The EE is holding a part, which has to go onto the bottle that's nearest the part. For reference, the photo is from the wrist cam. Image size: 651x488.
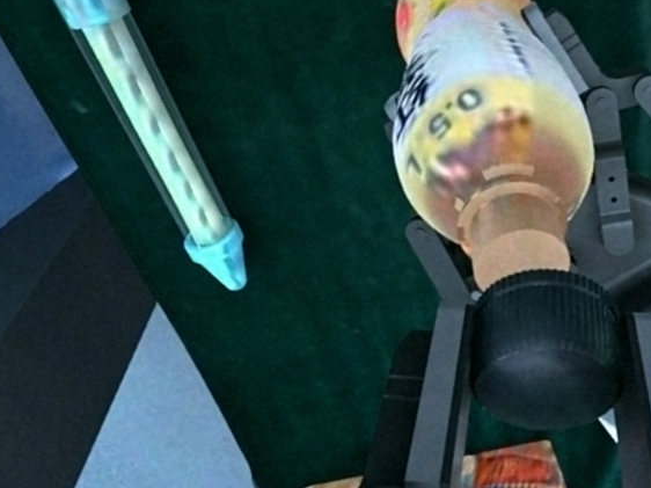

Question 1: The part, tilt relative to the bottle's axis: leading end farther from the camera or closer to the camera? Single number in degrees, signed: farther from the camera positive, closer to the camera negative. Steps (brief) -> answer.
Leading end at [545, 318]
10 mm back along its center line: [545, 359]
If it were straight, that would be at [555, 357]
The difference has a component of 1.1 px farther from the camera
At about 3.33 px/mm, that's 1.1 / 3.33 = 0.3 mm
Its rear end leans asin(0.3 / 10) = 2° that way, so its leading end points closer to the camera
=> -2
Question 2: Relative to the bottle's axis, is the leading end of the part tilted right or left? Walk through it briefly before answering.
Leading end at [545, 318]
10 mm back along its center line: [545, 359]
If it were straight, that would be at [555, 357]
The difference has a component of 9.8 px left
At about 5.15 px/mm, that's 9.8 / 5.15 = 1.9 mm
Its rear end leans asin(1.9 / 10) = 11° that way, so its leading end points right
=> right
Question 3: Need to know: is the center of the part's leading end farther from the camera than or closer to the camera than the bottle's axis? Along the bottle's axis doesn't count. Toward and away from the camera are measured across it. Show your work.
Leading end at [545, 318], bottle at [522, 267]
Gap along the axis ≈ 27.6 mm
Pushed straight on, it lands at [524, 232]
Its miss has a component of 33.8 px closer to the camera
Scale that way ≈ 3.0 px/mm
Offset = 33.8 / 3.0 = 11.3 mm
=> closer
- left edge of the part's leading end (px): [475, 324]
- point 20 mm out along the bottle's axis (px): [536, 328]
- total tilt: 11 deg
